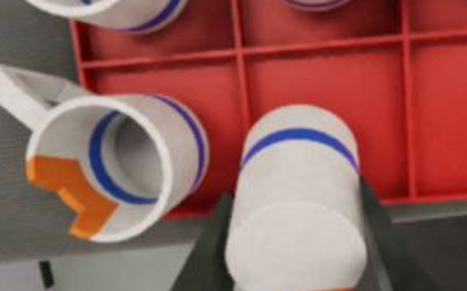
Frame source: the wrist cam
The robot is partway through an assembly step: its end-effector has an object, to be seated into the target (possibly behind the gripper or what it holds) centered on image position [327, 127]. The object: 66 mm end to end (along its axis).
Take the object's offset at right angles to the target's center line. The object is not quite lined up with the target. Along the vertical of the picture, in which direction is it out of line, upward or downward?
Downward

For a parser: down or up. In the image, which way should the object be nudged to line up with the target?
up

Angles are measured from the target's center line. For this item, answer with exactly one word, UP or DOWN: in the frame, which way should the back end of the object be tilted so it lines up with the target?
UP

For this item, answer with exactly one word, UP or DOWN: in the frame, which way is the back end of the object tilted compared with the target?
DOWN

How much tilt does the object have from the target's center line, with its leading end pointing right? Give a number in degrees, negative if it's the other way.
-2

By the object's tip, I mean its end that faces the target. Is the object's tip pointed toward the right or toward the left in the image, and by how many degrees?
Toward the left, 2°

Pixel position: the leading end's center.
(300, 157)

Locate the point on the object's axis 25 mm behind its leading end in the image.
(299, 187)

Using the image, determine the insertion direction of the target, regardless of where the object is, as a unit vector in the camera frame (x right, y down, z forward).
[0.04, -0.16, 0.99]

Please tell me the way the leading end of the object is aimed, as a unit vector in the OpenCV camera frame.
[0.00, -0.47, 0.89]

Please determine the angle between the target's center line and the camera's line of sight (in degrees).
6

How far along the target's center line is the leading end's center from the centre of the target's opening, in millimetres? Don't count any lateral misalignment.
Can't tell exactly from nearly end-on: roughly 0 to 19 mm. A side view would help.

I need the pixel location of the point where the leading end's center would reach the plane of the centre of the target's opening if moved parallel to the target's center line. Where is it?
(302, 153)
